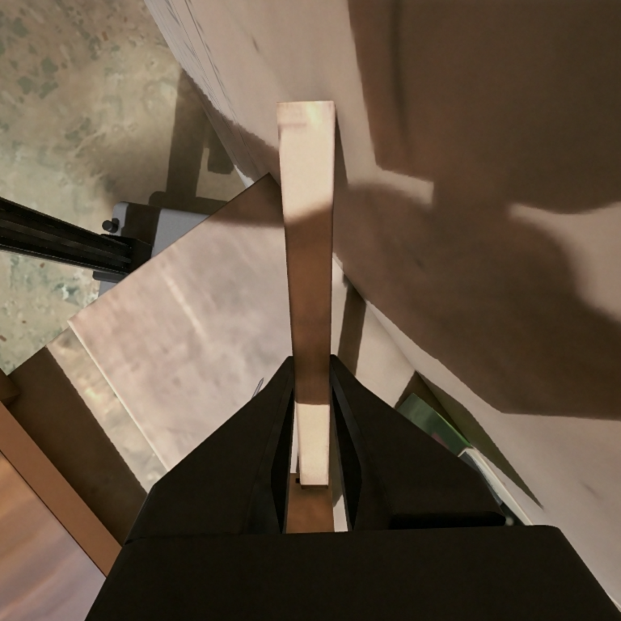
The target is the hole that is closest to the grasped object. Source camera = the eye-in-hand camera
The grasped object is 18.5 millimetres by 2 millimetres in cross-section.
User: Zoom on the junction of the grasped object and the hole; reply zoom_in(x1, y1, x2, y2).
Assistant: zoom_in(240, 380, 400, 540)
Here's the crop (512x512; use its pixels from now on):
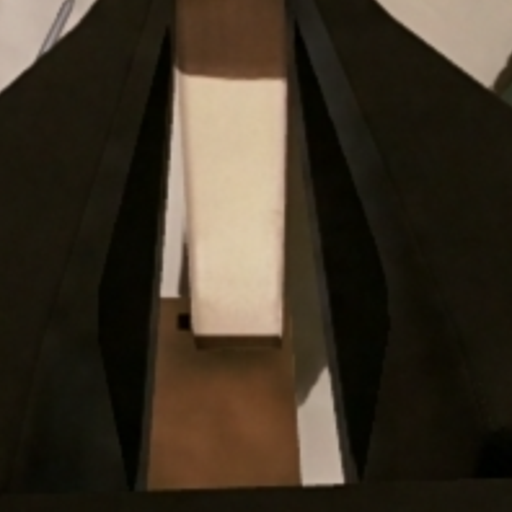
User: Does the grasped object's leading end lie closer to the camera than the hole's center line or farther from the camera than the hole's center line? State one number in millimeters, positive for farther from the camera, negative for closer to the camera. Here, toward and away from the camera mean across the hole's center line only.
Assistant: -8
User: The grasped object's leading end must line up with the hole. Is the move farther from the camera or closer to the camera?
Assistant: farther
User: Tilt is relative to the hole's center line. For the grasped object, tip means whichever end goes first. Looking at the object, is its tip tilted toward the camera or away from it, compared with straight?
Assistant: away
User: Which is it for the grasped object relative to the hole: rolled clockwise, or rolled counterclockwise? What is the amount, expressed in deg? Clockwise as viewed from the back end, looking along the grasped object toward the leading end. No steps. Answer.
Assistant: counterclockwise, 1°
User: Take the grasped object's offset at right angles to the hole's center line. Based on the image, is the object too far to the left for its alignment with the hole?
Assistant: No
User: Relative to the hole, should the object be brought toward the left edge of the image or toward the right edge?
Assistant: It should be brought toward the left edge.
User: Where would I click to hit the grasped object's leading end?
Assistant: (238, 345)
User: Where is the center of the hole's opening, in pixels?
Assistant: (221, 321)
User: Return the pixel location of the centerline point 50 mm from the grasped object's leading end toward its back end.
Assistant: (234, 184)
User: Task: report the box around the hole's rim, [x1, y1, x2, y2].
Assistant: [175, 313, 267, 330]
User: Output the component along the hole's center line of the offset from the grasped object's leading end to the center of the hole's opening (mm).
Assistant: 3 mm
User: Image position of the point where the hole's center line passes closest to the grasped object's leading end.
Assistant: (221, 309)
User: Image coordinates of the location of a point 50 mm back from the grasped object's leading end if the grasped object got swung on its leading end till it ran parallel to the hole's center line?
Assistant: (232, 146)
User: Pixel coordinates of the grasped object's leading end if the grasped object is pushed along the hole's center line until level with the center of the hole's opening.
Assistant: (238, 357)
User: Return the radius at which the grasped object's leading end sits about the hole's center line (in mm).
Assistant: 9 mm
